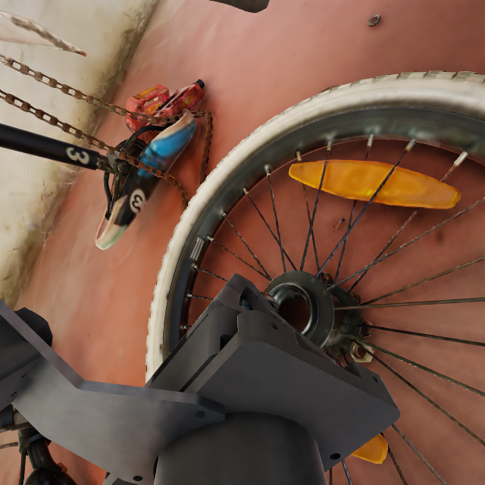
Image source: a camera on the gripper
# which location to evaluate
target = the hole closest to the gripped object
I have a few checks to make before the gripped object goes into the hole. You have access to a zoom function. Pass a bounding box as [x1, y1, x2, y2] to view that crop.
[190, 260, 330, 400]
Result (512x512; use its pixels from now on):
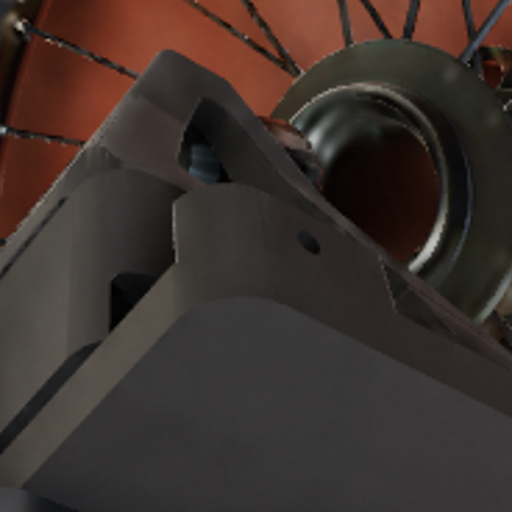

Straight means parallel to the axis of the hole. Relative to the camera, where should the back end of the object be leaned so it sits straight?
Toward the camera

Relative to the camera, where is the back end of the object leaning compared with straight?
Away from the camera

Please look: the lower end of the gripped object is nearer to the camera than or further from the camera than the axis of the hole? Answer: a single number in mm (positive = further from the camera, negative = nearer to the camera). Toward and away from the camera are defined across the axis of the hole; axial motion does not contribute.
13

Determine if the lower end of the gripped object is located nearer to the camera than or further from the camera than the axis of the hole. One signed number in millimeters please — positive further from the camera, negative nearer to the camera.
13
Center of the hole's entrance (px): (349, 189)
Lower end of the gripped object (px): (278, 185)
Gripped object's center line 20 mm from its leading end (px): (200, 171)
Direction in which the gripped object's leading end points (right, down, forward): [0.73, 0.27, 0.63]
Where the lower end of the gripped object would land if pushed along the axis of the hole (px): (287, 187)
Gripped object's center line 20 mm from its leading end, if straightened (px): (211, 172)
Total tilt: 7°
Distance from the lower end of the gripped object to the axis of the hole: 14 mm
